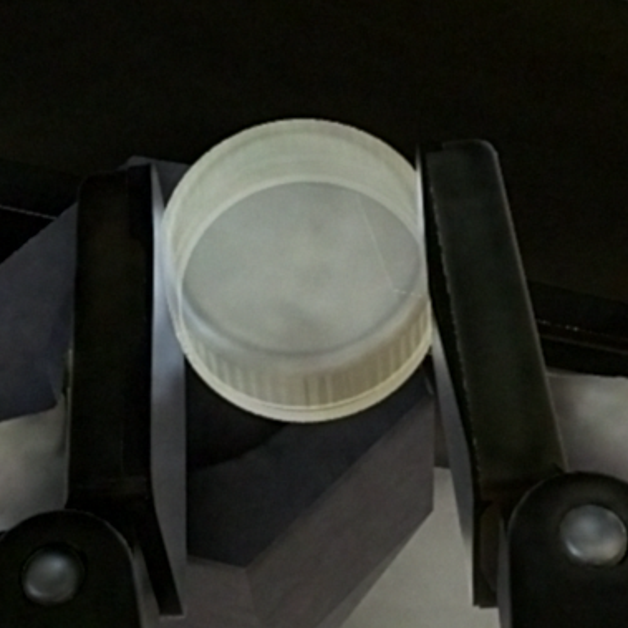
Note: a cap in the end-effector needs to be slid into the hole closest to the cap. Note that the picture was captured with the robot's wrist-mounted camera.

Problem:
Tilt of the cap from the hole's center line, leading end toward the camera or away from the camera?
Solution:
Away

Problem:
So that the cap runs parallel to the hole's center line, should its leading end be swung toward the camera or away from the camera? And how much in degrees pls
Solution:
Toward, 9°

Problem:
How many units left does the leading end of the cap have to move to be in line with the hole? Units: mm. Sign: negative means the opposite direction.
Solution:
13

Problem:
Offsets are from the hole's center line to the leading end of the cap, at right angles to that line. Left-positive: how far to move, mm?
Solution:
13 mm

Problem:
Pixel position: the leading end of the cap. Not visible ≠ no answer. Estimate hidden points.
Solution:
(304, 293)

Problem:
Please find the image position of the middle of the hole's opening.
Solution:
(184, 342)

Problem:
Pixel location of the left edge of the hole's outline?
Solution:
(47, 367)

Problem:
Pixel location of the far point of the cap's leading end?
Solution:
(280, 176)

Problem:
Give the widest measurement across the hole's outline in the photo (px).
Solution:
278 px

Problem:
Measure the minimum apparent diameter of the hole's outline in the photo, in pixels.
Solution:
237 px

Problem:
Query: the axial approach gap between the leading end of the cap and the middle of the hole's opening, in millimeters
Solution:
6 mm

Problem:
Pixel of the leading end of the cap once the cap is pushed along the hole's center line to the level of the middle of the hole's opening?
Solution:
(308, 323)

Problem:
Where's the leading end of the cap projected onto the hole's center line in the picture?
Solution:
(176, 312)
